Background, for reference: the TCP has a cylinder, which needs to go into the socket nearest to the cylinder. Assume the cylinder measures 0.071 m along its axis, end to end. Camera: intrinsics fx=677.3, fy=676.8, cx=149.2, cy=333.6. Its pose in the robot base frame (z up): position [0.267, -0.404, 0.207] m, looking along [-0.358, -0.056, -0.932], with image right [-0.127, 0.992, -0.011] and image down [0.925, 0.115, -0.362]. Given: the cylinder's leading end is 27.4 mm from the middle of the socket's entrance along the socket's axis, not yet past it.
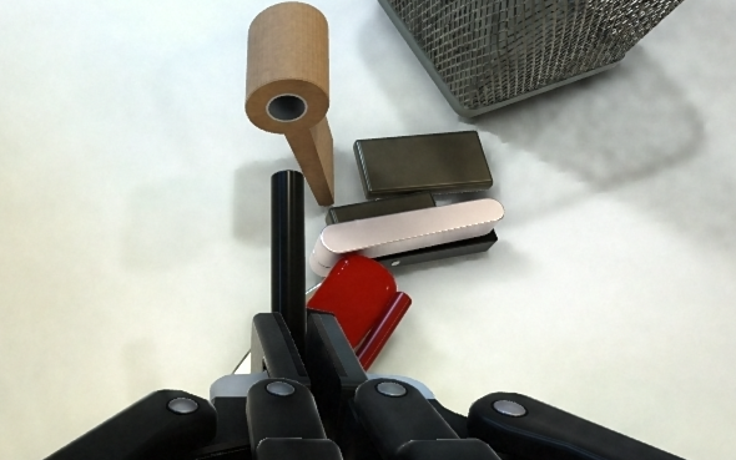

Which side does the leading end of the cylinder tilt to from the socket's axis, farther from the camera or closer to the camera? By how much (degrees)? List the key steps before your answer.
If it were straight, the cylinder would be seen about 55° from end-on
It's seen about 67° from end-on
Its rear end leans 67 - 55 = 12° farther from the camera, so its leading end points closer to the camera
Answer: 12° closer
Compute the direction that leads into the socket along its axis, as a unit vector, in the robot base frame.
[-1.00, -0.04, 0.00]
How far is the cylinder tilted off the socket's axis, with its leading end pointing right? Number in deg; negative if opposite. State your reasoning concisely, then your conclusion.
Leading end at [287, 176]
30 mm back along its center line: [288, 288]
If it were straight, that would be at [286, 279]
The difference has a component of 2.4 px right
At about 4.09 px/mm, that's 2.4 / 4.09 = 0.6 mm
Its rear end leans asin(0.6 / 30) = 1° that way, so its leading end points left
Answer: -1
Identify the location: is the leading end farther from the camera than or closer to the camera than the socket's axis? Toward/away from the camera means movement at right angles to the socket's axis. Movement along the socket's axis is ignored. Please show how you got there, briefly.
Leading end at [287, 176], socket at [286, 108]
Gap along the axis ≈ 27.4 mm
Pushed straight in, it lands at [288, 92]
Its miss has a component of 15.8 px closer to the camera
Scale that way ≈ 2.44 px/mm
Offset = 15.8 / 2.44 = 6.5 mm
Answer: Closer
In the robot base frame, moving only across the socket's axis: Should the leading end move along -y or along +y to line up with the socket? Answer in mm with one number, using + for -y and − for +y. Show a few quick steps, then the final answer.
Move right ≈ -0.4 mm, along [-0.04, 0.99, 0.17]
Move farther from the camera ≈ 6.5 mm, along [-0.01, 0.17, -0.99]
y: -0.4 × 0.99 + 6.5 × 0.17 = 0.7 mm
Answer: -0.7
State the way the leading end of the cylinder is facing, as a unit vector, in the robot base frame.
[-0.97, -0.10, 0.20]
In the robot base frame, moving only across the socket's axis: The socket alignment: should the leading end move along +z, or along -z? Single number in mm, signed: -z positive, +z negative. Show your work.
Move right ≈ -0.4 mm, along [-0.04, 0.99, 0.17]
Move farther from the camera ≈ 6.5 mm, along [-0.01, 0.17, -0.99]
z: -0.4 × 0.17 + 6.5 × -0.99 = -6.5 mm
Answer: +6.5
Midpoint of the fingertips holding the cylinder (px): [289, 351]
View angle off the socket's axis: 50°
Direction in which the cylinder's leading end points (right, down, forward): [0.03, -0.99, 0.17]
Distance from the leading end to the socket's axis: 6.5 mm
